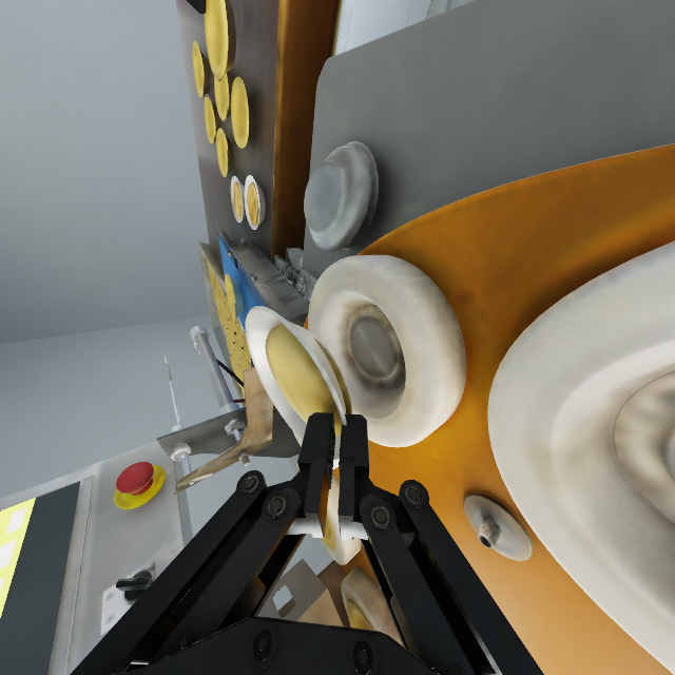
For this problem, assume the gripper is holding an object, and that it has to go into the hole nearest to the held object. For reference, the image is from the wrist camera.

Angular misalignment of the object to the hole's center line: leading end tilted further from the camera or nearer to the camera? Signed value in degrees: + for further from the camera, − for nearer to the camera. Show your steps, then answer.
If it were straight, the object would be seen about 66° from end-on
It's seen about 65° from end-on
Its tail end leans 66 - 65 = 1° nearer to the camera, so its leading end points further from the camera
Answer: 1

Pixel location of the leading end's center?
[312, 370]

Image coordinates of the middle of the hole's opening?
[353, 356]

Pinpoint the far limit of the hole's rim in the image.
[325, 366]

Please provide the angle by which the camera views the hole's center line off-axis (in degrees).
55°

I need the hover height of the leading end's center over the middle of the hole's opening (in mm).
26.5 mm

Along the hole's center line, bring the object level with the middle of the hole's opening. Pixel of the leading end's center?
[354, 356]

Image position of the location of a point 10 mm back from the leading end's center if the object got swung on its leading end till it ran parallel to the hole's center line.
[294, 377]
